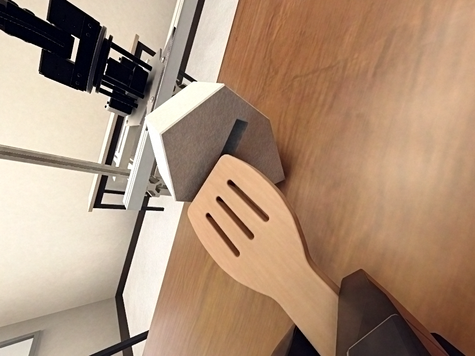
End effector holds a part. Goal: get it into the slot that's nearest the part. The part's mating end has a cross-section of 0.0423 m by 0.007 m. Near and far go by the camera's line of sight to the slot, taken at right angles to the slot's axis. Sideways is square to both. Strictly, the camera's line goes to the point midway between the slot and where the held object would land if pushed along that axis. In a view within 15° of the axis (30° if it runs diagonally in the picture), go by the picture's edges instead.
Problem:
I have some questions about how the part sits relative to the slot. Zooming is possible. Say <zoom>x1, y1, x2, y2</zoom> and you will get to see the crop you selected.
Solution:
<zoom>90, 50, 370, 330</zoom>
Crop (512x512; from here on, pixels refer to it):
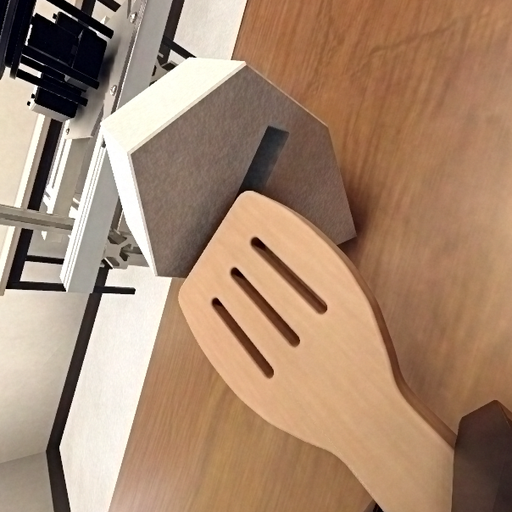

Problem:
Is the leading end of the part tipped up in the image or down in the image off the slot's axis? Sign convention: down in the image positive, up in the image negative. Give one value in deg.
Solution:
-3

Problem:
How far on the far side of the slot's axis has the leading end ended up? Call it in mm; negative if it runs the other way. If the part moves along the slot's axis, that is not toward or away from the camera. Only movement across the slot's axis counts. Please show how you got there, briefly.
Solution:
Leading end at x=216, y=244, slot at x=248, y=196
Gap along the axis ≈ 4.7 mm
Pushed straight in, it lands at x=209, y=236
Its miss has a component of 2.8 px toward the camera
Scale that way ≈ 2.72 px/mm
Offset = 2.8 / 2.72 = 1.0 mm
=> -1.0

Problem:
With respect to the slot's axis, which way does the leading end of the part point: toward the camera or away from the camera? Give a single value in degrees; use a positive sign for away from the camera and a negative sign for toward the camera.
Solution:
-14

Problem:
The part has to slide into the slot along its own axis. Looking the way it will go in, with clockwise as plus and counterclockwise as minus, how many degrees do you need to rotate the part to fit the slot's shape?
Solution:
-4°
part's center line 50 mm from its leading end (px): x=356, y=400
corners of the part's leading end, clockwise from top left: x=242, y=187, x=258, y=193, x=193, y=292, x=174, y=293
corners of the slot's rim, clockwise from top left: x=270, y=120, x=290, y=133, x=229, y=261, x=207, y=258
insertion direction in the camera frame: [-0.56, -0.45, 0.70]
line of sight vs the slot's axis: 38°
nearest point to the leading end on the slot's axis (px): x=256, y=202
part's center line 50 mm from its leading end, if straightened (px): x=351, y=390
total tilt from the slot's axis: 15°
